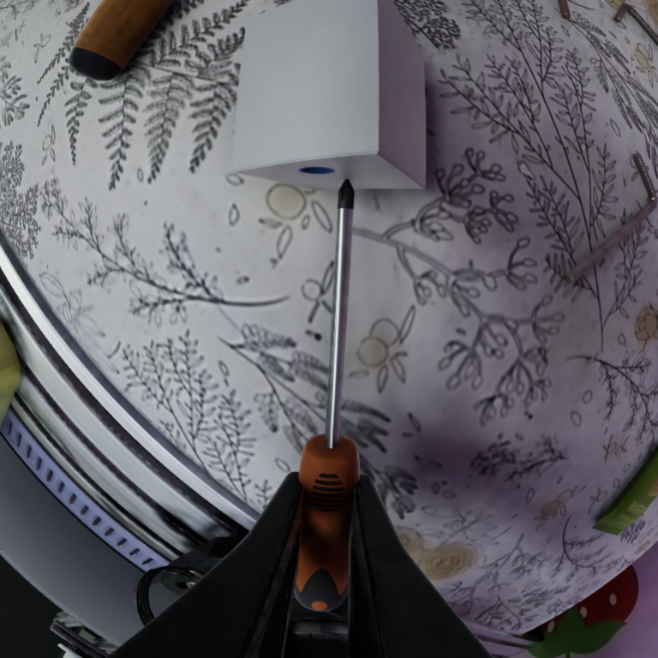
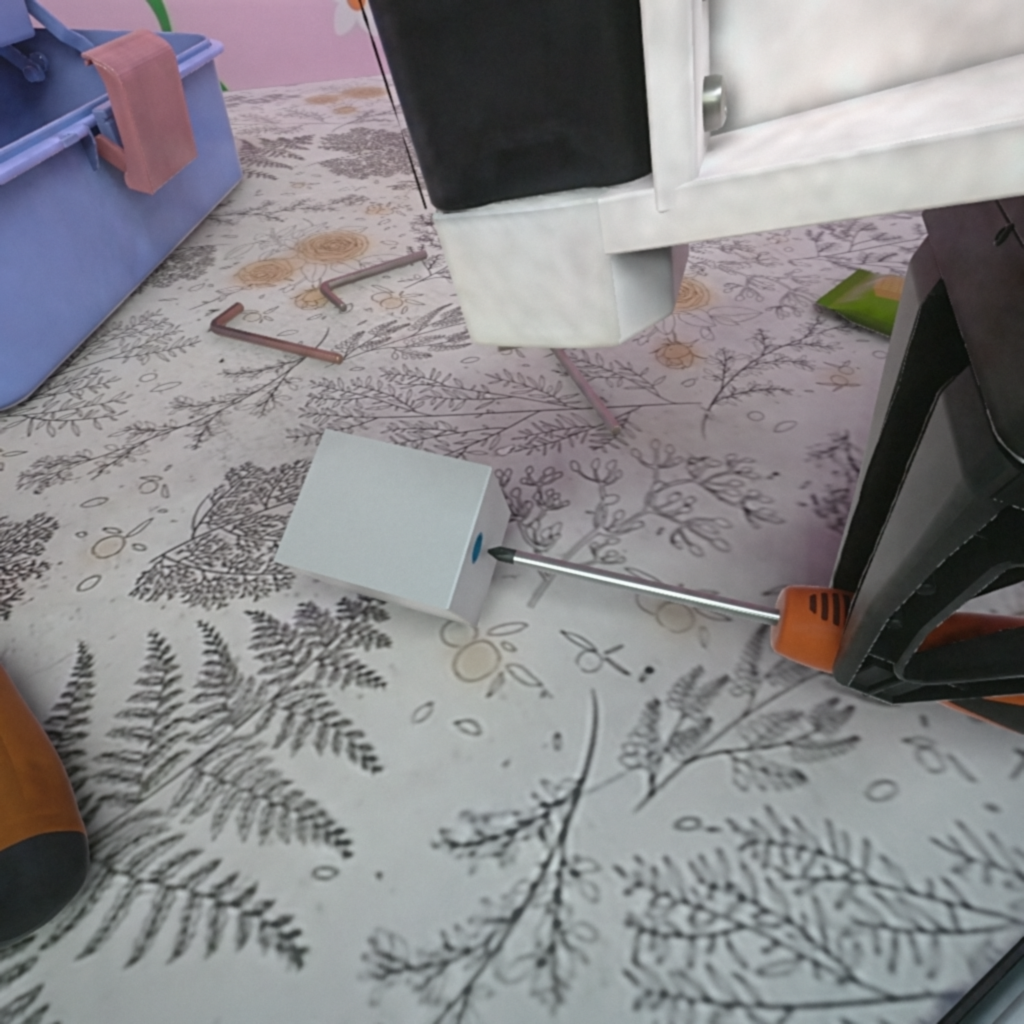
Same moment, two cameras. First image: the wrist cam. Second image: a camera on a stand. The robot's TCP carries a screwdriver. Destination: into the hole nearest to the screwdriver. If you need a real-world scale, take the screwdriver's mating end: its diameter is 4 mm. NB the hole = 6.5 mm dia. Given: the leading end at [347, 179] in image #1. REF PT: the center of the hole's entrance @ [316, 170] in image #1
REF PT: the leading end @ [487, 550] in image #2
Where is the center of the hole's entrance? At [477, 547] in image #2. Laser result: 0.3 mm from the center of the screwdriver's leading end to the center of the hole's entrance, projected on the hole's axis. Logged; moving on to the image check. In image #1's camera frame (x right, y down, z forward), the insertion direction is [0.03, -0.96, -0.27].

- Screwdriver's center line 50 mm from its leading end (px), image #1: [335, 374]
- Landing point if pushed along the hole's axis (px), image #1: [347, 178]

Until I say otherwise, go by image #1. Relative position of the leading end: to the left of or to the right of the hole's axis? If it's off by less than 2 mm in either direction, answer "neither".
Right

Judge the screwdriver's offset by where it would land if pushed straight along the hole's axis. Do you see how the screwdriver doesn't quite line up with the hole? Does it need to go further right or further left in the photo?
It needs to go further left.
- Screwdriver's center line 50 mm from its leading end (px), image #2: [682, 596]

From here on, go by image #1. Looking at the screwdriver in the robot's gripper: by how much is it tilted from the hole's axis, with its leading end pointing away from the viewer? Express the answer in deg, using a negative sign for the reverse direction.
4

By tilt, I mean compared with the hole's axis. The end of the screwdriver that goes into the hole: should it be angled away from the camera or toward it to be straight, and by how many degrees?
Toward the camera, 4°
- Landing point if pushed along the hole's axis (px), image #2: [486, 550]
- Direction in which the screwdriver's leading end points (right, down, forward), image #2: [-0.95, -0.20, 0.25]

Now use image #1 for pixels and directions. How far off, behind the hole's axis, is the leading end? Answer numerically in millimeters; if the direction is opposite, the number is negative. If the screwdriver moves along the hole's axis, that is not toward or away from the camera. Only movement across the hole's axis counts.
8.9

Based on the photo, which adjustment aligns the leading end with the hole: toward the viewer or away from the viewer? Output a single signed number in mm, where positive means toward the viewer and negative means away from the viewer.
8.9

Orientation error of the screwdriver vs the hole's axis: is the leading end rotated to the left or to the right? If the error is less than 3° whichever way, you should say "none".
none
